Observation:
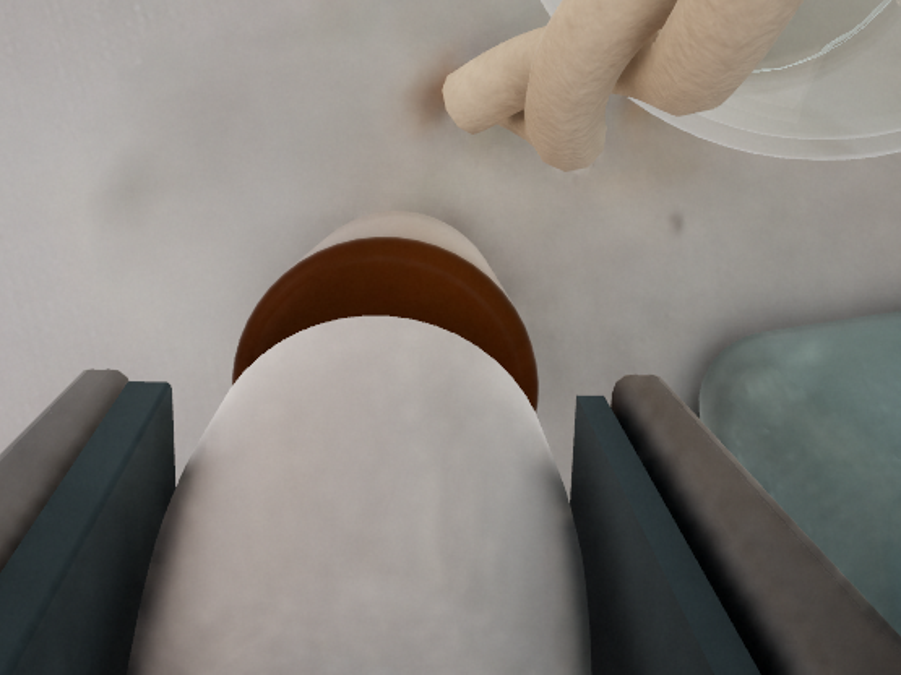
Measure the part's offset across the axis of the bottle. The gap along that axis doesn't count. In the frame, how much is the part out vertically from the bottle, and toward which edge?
4 mm, toward the bottom edge
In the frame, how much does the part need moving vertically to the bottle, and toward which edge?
4 mm, toward the top edge
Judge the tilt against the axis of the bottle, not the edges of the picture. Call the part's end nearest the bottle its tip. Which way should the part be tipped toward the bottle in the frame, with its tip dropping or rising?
dropping
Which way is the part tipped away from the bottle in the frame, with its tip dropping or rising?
rising
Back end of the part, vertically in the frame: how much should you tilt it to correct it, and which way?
6°, up
